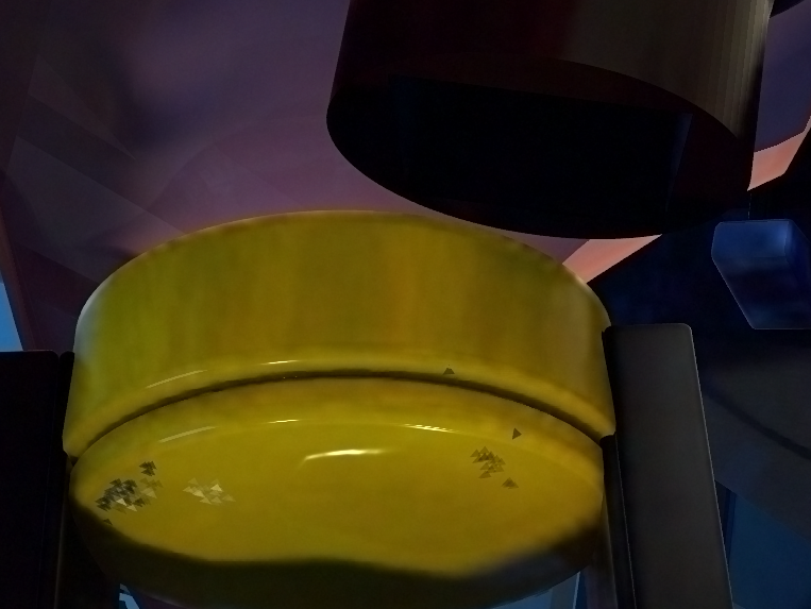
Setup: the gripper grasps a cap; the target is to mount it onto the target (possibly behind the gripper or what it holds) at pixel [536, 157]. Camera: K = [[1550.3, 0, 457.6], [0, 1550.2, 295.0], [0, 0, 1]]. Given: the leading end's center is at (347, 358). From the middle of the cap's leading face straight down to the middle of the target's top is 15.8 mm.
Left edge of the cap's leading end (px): (76, 353)
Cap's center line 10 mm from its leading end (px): (346, 480)
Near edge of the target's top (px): (565, 58)
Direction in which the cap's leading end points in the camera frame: [-0.03, -0.86, 0.51]
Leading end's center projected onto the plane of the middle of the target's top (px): (383, 168)
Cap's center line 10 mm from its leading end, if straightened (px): (322, 487)
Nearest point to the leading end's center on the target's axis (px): (504, 357)
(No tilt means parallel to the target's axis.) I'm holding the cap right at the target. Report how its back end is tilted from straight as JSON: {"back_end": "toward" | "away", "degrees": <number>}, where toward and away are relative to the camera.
{"back_end": "toward", "degrees": 13}
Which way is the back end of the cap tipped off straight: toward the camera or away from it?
The back end is tipped toward the camera.
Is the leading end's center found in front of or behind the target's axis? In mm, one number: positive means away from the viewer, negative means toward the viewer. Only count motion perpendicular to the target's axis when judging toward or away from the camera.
+7.3
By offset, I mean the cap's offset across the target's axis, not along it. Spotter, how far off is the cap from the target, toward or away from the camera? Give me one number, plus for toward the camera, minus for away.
-7.3 mm
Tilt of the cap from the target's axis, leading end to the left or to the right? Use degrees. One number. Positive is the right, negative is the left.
-10
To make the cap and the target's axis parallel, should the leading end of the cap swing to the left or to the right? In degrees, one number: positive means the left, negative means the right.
-10
